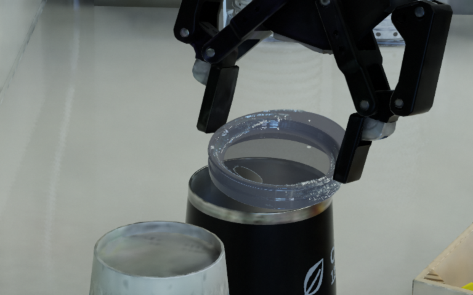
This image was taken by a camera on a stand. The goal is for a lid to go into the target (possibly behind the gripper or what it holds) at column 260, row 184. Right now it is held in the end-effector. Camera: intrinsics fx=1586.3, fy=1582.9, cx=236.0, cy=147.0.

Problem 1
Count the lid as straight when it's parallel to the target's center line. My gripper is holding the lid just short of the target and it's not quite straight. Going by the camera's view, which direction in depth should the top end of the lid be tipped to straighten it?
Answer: Away from the camera

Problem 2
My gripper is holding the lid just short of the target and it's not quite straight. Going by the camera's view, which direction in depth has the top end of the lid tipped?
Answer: Toward the camera

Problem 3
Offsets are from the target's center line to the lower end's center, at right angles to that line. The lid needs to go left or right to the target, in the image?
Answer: Left

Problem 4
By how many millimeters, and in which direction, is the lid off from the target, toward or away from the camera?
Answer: 3.8 mm toward the camera
